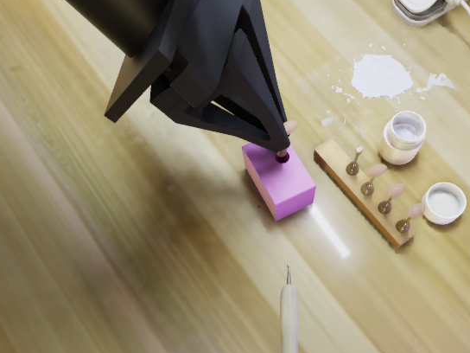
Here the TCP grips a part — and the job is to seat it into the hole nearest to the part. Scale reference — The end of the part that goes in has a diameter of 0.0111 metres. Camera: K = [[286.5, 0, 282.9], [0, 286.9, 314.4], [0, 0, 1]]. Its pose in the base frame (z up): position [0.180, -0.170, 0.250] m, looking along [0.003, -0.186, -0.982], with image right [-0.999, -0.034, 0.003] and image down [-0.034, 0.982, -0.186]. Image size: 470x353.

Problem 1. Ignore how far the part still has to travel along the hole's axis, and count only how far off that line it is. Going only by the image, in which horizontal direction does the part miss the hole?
Leftward
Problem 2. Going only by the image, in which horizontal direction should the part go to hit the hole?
Rightward
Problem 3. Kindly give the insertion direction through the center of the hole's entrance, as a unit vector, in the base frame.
[0.00, 0.00, -1.00]
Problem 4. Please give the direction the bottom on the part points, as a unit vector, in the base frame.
[0.23, -0.06, -0.97]
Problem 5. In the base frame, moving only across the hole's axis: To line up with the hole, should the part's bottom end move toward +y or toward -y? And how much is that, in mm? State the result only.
3.1 mm +y
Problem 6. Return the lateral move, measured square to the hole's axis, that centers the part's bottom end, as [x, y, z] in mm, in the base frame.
[-2.0, 3.1, 0.0]
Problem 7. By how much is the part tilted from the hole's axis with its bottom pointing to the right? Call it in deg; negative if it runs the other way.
-13
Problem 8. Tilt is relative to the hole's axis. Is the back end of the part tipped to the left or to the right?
right
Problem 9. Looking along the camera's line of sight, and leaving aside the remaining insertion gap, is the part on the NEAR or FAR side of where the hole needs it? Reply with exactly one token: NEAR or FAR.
FAR
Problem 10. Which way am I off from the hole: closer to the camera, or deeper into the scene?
Deeper into the scene.
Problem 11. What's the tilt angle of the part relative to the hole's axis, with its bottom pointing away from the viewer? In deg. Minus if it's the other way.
+4
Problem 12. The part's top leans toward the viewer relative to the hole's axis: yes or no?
yes
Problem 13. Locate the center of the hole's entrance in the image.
(282, 156)
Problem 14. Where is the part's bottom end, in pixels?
(279, 150)
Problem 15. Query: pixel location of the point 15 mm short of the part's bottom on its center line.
(284, 137)
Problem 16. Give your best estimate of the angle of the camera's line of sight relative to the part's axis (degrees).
38
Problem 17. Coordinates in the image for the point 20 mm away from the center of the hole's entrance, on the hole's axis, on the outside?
(282, 136)
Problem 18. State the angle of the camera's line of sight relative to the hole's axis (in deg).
40
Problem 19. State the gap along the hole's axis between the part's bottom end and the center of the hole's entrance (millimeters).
2.8
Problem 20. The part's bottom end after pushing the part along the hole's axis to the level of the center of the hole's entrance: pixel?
(279, 153)
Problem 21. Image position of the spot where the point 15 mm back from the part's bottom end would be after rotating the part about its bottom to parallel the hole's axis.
(279, 135)
